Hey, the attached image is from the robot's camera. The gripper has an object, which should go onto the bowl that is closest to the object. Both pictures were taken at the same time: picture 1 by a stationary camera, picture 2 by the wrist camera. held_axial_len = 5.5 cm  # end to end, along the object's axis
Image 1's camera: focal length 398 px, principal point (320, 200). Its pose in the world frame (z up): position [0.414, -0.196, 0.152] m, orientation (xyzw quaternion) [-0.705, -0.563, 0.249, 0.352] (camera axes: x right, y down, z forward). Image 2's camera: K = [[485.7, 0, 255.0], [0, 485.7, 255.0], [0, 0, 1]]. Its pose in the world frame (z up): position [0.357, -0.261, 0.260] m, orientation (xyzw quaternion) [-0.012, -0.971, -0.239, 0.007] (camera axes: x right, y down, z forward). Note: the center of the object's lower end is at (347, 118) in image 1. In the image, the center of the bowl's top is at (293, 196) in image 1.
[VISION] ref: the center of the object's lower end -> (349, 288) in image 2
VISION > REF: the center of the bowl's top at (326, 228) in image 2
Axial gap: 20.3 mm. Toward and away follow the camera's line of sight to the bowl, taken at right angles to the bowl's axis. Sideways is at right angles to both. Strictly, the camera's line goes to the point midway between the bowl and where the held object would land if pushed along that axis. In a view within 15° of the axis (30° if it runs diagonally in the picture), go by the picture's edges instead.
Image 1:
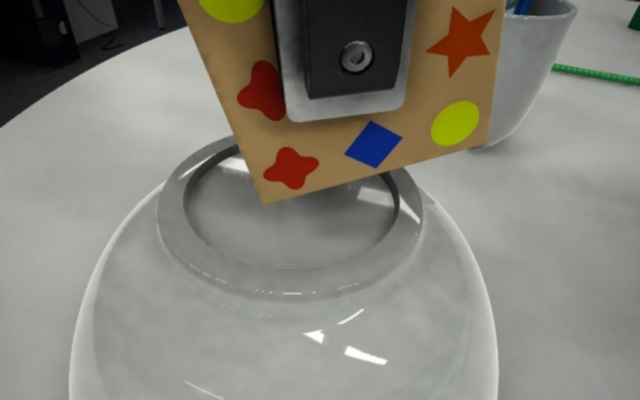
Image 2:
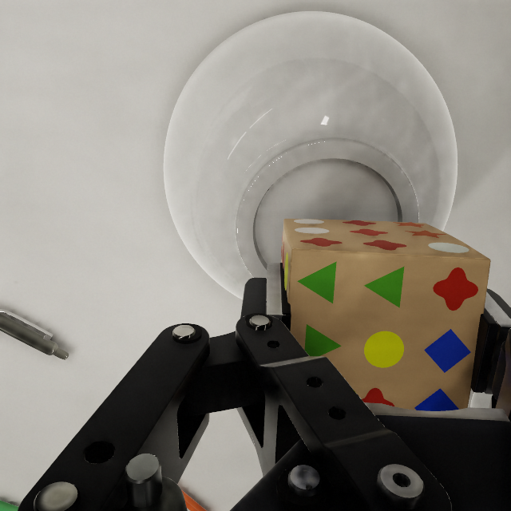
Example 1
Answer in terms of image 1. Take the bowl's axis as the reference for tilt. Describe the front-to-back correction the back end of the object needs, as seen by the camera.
Leaning away from the camera

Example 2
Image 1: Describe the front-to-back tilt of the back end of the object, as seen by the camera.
Leaning toward the camera

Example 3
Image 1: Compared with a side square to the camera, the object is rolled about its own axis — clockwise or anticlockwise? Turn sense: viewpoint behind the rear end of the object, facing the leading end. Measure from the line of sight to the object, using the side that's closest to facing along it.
Anticlockwise

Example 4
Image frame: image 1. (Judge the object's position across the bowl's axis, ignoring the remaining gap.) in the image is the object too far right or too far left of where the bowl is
too far right

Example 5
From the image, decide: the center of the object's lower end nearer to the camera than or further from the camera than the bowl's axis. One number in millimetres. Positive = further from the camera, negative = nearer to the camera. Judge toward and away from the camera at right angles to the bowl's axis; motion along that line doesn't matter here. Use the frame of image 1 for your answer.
+10.8

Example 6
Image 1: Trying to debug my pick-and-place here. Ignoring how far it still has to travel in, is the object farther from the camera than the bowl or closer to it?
Farther

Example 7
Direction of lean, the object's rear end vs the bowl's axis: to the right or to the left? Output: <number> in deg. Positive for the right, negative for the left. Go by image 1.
-13
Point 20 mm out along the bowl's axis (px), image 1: (293, 135)
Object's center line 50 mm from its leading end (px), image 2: (378, 342)
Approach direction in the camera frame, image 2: [-0.02, -0.46, 0.89]
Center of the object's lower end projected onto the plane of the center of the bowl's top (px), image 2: (340, 263)
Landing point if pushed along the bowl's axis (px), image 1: (341, 177)

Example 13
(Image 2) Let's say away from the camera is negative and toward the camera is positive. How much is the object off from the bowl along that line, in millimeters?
-17.7 mm

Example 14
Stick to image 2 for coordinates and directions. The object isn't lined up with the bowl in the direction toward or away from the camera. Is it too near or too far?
Too far
